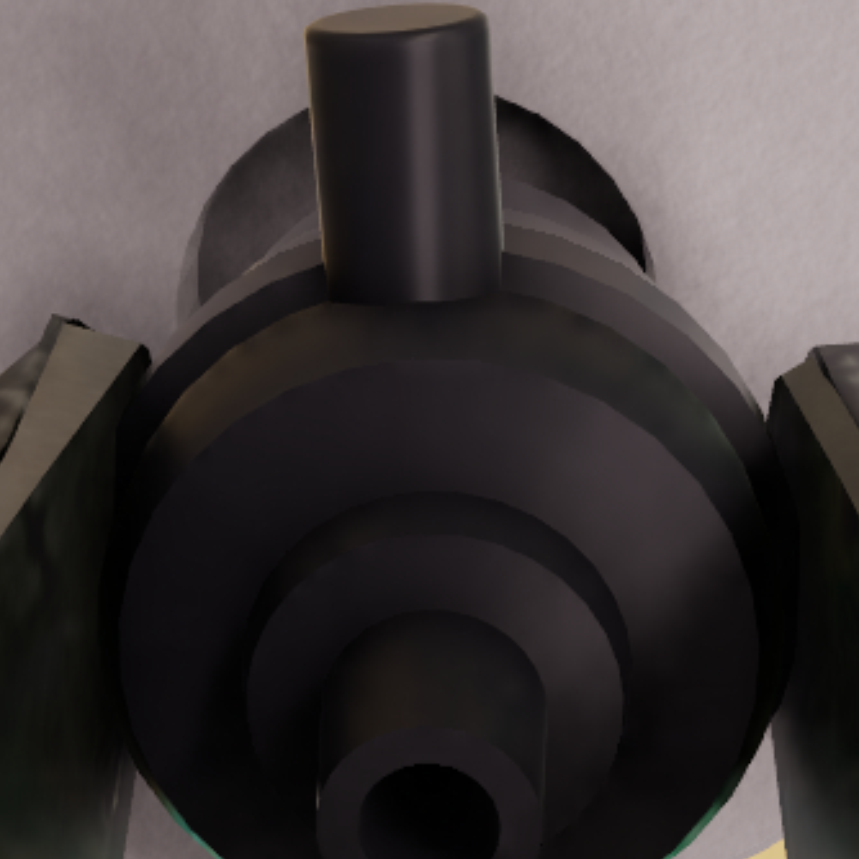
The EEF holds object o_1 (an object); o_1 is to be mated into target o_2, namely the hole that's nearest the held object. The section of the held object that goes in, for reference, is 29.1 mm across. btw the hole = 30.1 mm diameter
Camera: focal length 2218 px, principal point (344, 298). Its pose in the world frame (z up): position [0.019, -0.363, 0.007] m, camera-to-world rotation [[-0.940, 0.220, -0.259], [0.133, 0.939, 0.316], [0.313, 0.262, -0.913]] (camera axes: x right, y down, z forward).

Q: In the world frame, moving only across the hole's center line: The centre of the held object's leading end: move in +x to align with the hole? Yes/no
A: Yes
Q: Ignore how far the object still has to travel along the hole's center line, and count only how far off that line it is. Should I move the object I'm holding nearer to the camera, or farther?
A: I should move it nearer.
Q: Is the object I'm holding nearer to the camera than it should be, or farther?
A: It's farther than it should be.
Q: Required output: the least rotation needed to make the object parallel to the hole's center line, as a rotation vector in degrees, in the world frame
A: [3, -1, -1]
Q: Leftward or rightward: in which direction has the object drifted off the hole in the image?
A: Rightward
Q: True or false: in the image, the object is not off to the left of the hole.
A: True
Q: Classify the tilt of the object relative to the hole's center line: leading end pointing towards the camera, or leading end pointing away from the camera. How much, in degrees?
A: 4° towards
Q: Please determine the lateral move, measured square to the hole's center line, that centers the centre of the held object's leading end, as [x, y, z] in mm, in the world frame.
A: [1.3, -3.9, -0.9]
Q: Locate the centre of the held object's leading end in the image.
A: (447, 396)
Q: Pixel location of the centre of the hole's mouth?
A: (416, 323)
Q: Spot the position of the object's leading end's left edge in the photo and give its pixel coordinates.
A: (216, 380)
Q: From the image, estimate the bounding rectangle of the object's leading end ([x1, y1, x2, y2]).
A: [217, 170, 681, 607]
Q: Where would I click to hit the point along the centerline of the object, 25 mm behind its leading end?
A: (440, 564)
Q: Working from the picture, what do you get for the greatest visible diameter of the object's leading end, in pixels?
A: 464
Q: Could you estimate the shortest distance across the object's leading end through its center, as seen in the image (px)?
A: 434
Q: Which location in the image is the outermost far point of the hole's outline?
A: (402, 551)
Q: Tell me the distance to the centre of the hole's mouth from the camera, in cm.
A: 13.8 cm
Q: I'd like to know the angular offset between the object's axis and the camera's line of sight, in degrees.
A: 20
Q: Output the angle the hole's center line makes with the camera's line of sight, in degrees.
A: 14
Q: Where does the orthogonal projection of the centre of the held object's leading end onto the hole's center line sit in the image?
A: (415, 336)
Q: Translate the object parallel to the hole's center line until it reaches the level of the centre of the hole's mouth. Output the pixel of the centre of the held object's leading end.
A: (448, 381)
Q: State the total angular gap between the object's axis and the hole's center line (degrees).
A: 4
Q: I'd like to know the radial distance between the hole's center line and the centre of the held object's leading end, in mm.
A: 4.2
